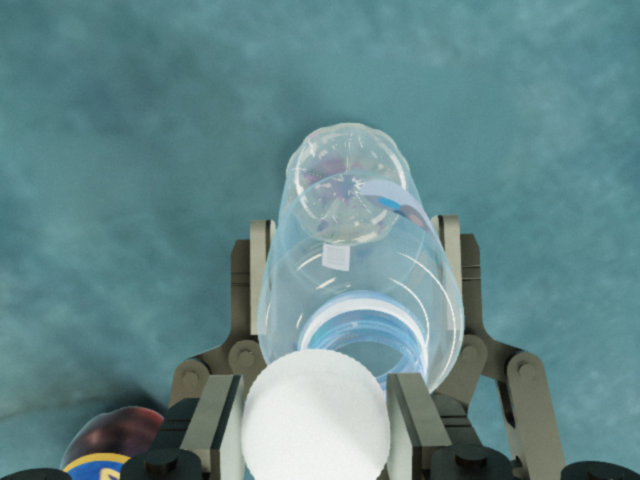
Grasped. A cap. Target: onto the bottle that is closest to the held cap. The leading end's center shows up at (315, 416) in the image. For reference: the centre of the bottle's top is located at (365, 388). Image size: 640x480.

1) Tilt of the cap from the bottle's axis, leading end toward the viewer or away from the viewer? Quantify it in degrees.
8° away
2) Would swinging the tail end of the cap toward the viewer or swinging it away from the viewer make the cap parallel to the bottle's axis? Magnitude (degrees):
8° away
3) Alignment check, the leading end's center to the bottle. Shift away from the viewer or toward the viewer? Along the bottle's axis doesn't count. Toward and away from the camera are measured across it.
Toward
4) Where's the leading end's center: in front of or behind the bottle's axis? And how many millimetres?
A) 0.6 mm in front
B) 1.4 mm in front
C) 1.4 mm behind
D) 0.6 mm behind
C
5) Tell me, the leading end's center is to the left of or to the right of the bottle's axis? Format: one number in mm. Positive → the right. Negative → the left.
-11.5
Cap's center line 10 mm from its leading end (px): (315, 437)
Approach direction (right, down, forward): [0.01, -0.34, 0.94]
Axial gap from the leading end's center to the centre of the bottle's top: 8.8 mm
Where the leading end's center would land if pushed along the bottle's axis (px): (316, 394)
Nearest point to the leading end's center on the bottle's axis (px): (367, 409)
